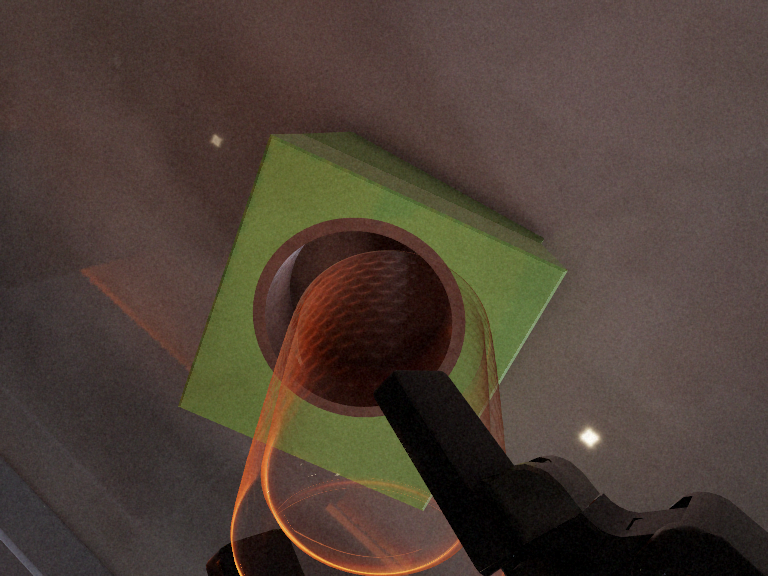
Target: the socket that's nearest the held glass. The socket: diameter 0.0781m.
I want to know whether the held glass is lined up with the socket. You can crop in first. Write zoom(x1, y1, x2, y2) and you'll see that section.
zoom(60, 106, 530, 576)
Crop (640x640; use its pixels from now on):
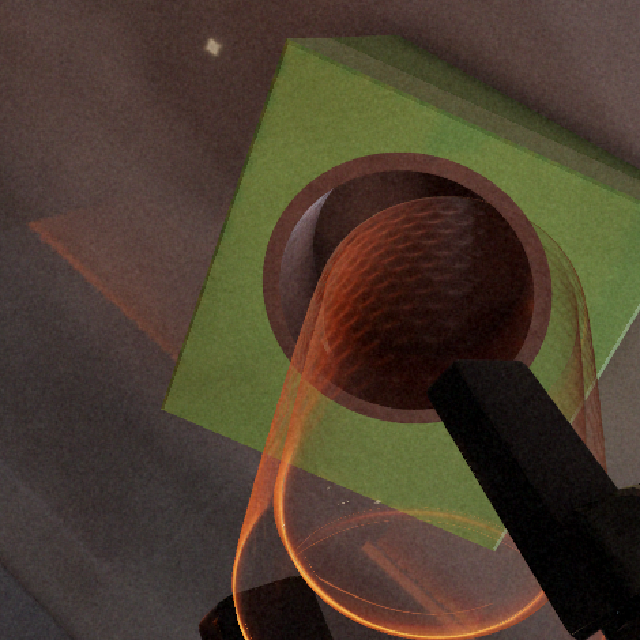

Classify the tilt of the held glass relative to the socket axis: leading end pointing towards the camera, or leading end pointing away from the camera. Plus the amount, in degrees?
5° towards

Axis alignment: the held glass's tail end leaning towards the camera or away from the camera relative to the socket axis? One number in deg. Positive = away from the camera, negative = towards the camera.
+5

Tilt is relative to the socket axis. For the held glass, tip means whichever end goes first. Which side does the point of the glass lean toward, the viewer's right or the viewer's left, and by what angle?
The viewer's left, 3°
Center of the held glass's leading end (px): (449, 323)
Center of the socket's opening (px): (404, 297)
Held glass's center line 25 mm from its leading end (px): (444, 373)
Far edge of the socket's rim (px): (376, 404)
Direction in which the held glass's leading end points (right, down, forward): [0.06, -0.40, 0.91]
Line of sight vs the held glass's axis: 30°
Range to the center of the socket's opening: 20.0 cm
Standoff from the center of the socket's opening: 12 mm
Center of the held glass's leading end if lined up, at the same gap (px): (398, 312)
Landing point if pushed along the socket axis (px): (452, 307)
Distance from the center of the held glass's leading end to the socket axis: 15 mm
